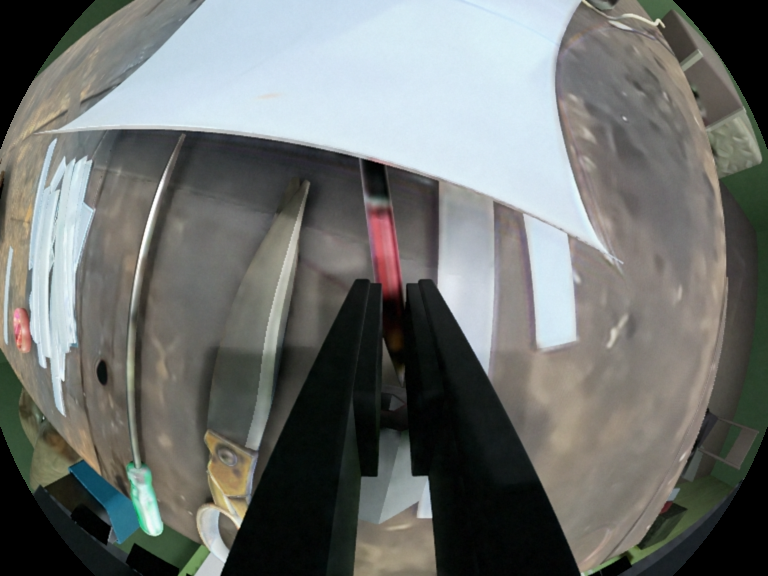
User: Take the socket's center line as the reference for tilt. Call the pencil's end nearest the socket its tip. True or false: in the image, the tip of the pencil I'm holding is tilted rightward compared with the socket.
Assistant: True

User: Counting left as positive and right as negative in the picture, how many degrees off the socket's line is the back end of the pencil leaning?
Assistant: 17°

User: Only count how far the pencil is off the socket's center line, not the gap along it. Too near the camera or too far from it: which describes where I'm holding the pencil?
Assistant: Too far from it.

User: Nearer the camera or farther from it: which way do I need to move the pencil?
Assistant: Nearer the camera.

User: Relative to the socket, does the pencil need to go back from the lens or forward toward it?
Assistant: Forward toward the lens, 9.6 mm.

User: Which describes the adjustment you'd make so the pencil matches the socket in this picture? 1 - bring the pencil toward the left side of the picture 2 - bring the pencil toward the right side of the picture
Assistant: 1

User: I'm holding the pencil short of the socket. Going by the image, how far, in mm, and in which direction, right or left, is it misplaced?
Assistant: 4.8 mm, right

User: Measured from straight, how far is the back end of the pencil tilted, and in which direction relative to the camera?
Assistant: 6°, toward the camera

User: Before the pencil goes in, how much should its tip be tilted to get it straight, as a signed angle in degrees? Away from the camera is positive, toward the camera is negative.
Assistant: -6°
